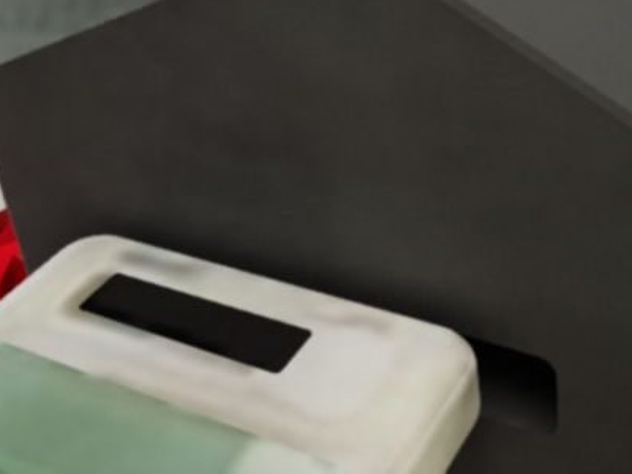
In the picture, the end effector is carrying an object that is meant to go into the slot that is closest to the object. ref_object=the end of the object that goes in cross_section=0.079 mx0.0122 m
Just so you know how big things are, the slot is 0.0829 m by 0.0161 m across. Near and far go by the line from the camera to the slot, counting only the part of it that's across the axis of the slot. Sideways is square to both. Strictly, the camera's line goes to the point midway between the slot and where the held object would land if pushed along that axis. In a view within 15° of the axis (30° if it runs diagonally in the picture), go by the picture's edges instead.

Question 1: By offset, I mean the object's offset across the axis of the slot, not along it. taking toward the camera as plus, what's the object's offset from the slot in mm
+1.7 mm
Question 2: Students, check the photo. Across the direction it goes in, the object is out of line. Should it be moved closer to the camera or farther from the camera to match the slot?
Farther
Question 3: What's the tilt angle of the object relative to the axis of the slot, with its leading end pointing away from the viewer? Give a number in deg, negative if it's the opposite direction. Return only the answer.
0.0
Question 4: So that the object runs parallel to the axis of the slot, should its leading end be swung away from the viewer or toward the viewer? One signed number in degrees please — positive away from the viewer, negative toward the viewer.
0.0
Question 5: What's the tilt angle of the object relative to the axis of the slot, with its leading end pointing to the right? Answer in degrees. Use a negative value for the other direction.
1.1
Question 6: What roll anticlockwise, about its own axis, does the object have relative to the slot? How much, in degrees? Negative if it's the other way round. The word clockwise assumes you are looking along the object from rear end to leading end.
1.1
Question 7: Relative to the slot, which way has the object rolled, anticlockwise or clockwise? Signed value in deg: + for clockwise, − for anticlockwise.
-1.1
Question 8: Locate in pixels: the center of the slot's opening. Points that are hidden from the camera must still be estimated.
(317, 329)
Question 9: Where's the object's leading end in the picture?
(272, 300)
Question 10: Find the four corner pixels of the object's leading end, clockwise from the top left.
(100, 226), (472, 328), (477, 388), (114, 278)
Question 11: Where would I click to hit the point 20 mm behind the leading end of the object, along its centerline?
(201, 378)
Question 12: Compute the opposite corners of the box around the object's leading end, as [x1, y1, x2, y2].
[100, 226, 477, 388]
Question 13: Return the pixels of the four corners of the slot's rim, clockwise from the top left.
(115, 235), (556, 360), (558, 440), (133, 304)
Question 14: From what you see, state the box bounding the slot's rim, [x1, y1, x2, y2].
[115, 235, 558, 440]
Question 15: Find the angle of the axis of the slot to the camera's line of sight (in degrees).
52.2
